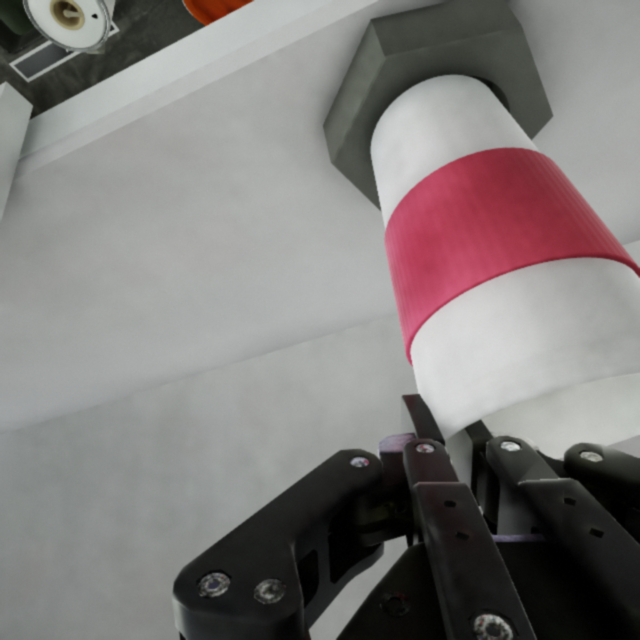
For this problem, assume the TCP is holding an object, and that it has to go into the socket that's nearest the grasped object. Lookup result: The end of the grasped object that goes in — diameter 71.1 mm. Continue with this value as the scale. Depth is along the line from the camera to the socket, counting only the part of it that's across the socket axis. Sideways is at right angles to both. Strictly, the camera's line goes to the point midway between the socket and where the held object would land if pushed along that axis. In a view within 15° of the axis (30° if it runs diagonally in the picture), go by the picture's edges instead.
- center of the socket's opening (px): (441, 140)
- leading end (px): (433, 138)
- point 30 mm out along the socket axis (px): (457, 179)
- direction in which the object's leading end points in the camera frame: [-0.13, -0.83, 0.54]
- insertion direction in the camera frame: [-0.14, -0.86, 0.49]
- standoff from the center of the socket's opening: 3 mm
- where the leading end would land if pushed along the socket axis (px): (431, 134)
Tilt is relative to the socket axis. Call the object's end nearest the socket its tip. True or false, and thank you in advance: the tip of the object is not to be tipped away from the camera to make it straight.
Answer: True
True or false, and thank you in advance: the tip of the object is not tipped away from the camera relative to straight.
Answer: False
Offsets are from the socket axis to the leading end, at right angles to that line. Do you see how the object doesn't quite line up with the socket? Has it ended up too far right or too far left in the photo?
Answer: It's ended up too far left.
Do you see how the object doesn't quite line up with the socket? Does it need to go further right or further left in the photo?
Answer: It needs to go further right.
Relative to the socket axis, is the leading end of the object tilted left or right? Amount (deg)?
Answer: left, 1.3°
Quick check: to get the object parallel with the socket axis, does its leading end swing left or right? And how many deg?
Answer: right, 1.3°
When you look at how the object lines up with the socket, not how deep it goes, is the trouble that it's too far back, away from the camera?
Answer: No
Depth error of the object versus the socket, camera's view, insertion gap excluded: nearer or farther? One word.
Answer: nearer
